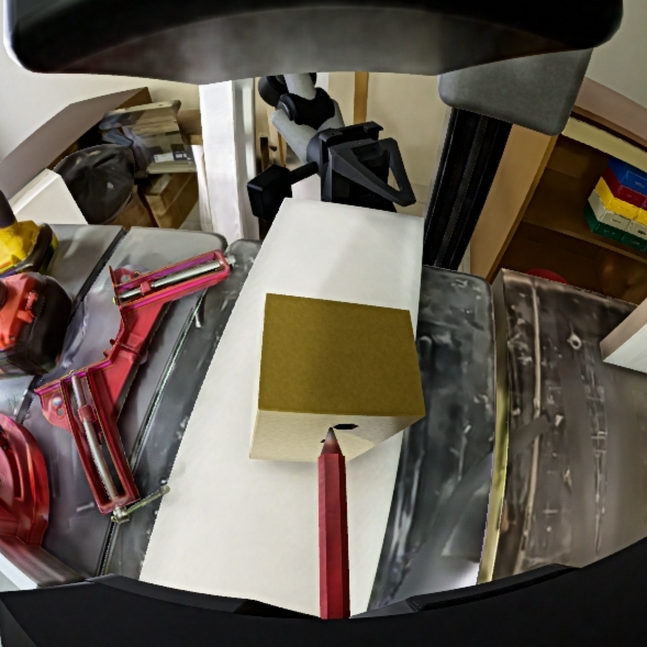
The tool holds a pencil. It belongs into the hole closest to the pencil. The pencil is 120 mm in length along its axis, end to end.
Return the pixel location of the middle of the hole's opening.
(345, 426)

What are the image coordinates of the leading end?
(330, 426)

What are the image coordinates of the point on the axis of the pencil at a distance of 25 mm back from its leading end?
(332, 504)

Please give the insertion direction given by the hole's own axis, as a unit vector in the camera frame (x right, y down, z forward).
[-0.01, -0.85, 0.52]

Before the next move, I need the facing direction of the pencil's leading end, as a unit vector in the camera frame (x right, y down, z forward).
[-0.01, -0.81, 0.59]

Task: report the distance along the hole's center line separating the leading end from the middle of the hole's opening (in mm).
1.5

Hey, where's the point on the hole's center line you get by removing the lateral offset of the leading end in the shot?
(345, 430)

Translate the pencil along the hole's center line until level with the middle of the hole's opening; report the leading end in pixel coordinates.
(330, 422)

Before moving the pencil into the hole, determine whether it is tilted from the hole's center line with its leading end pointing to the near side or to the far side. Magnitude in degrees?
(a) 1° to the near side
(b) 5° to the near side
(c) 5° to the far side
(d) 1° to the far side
c

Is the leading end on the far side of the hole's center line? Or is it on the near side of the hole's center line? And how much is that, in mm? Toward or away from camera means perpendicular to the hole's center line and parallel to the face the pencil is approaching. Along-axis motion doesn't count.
6.3 mm to the near side

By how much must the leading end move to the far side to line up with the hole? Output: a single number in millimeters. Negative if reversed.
6.3
